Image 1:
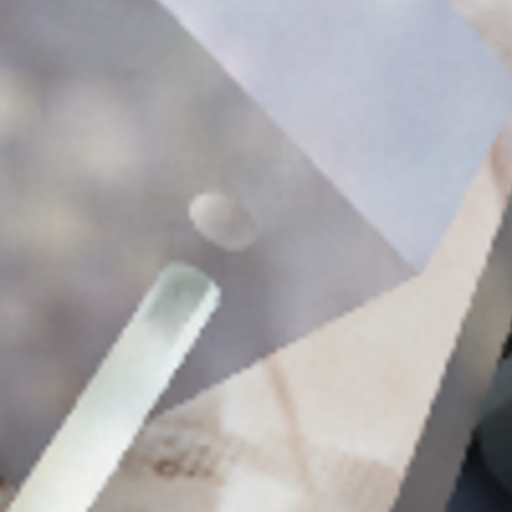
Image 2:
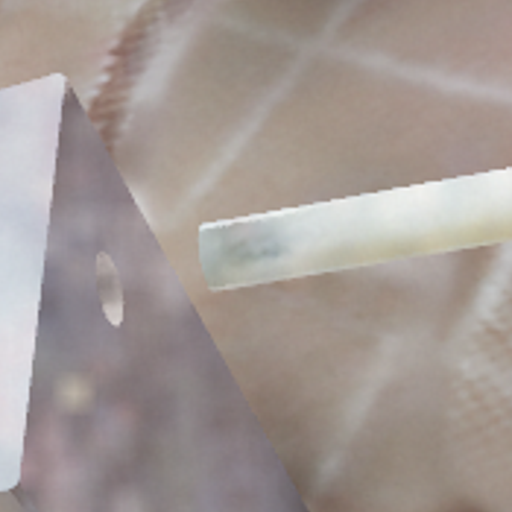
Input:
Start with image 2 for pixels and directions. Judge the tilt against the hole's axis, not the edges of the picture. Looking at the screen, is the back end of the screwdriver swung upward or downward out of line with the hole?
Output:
downward
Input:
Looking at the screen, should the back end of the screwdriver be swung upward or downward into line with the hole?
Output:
upward
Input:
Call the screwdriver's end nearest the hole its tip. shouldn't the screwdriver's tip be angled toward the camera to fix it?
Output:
no
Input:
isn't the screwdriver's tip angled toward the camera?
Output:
yes
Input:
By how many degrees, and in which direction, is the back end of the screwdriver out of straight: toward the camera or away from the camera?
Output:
5°, away from the camera
